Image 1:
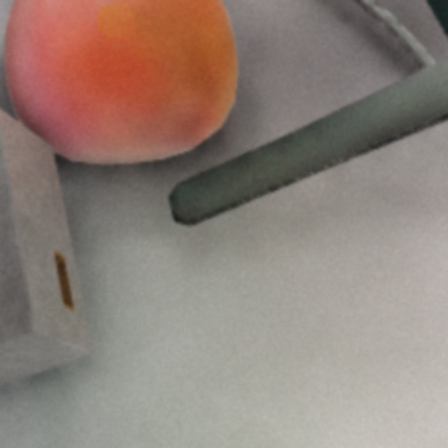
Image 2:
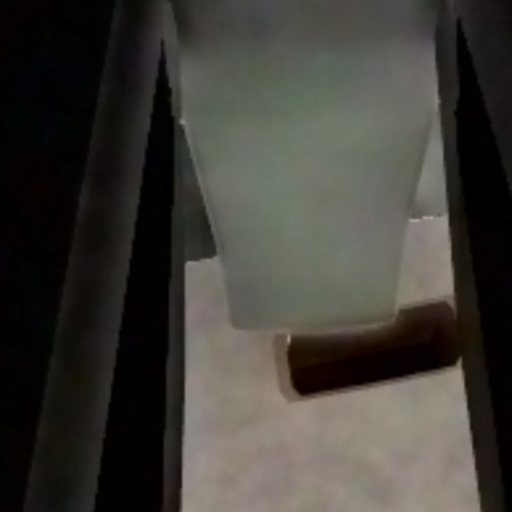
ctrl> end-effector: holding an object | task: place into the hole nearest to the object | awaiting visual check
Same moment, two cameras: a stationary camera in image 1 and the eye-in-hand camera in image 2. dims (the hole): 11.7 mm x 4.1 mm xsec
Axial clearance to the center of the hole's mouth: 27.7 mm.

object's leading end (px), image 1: (172, 209)
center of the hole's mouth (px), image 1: (63, 280)
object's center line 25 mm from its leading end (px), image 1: (289, 157)
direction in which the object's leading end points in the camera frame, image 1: [-0.84, 0.37, 0.39]
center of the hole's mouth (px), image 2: (373, 348)
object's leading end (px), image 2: (312, 312)
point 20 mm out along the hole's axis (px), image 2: (387, 299)
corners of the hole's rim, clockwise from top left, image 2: (283, 332), (451, 299), (463, 364), (293, 398)
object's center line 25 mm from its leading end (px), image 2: (311, 235)
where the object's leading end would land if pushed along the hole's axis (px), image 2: (301, 379)
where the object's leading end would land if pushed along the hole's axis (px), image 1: (57, 257)

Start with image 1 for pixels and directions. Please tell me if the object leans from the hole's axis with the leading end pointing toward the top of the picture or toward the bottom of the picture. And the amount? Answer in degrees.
1.4 deg down

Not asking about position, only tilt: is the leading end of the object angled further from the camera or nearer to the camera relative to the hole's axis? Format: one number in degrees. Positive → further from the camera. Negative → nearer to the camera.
-0.9

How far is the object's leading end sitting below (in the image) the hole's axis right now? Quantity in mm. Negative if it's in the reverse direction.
-5.1

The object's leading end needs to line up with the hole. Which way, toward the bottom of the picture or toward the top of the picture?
down

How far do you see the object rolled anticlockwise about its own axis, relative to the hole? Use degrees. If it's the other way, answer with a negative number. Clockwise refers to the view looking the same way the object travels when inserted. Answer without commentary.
-7.4

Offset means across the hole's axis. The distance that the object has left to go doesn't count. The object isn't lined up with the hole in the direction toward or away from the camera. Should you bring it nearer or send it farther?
Nearer

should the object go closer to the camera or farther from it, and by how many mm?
closer to the camera, 1.4 mm
